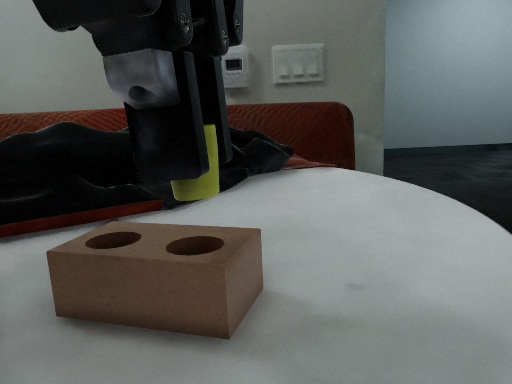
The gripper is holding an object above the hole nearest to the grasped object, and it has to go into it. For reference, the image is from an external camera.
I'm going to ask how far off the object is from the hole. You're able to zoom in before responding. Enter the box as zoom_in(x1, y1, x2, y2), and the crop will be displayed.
zoom_in(110, 160, 240, 290)
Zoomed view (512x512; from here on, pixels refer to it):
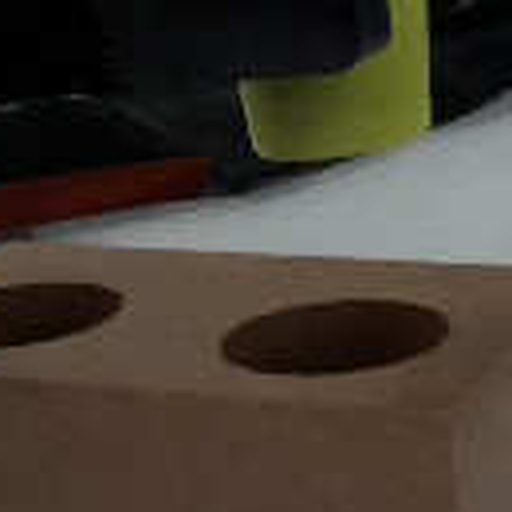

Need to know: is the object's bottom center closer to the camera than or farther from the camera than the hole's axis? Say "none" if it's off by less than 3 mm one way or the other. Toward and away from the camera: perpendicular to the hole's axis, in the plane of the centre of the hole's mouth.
Farther

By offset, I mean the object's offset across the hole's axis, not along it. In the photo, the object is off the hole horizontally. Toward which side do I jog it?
The left side

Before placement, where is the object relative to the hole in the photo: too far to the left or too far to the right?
It's too far to the right.

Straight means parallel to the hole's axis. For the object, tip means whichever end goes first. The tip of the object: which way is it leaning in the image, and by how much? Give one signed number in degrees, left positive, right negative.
-3°

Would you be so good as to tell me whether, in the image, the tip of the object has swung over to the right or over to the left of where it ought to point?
It has swung 3° over to the right.

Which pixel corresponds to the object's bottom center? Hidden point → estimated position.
(343, 141)

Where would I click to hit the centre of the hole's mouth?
(335, 335)

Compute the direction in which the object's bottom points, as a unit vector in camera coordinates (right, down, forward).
[0.10, 0.97, 0.21]

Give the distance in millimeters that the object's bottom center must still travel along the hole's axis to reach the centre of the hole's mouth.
16.4 mm

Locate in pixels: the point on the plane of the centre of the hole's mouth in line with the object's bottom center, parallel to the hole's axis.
(356, 317)

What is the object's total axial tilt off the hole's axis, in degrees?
3°
